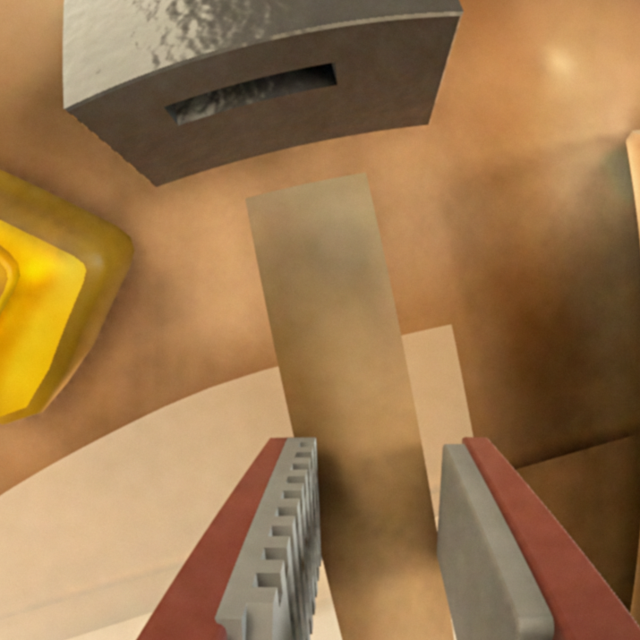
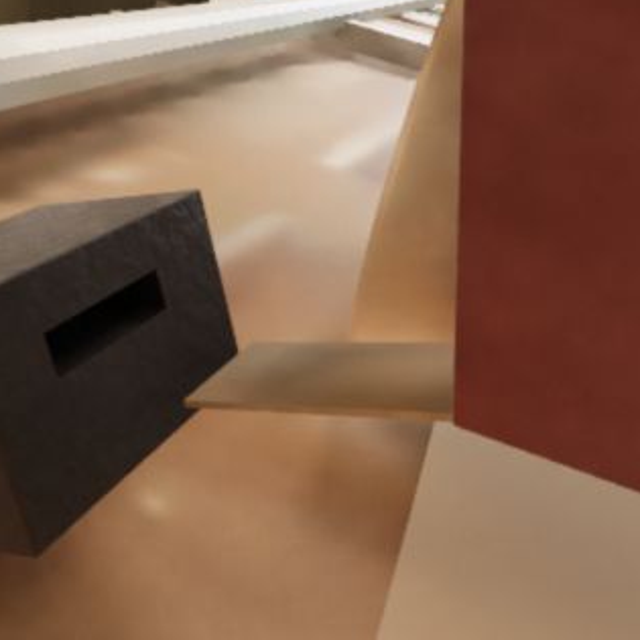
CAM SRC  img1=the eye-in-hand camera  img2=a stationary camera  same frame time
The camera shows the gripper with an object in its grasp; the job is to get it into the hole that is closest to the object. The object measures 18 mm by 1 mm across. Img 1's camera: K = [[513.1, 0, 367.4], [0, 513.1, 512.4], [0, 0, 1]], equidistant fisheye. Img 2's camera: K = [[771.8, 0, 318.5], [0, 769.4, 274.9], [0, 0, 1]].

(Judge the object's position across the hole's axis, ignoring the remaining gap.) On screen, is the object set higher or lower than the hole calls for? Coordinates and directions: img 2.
lower
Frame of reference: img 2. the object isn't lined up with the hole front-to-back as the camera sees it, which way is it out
back, away from the camera
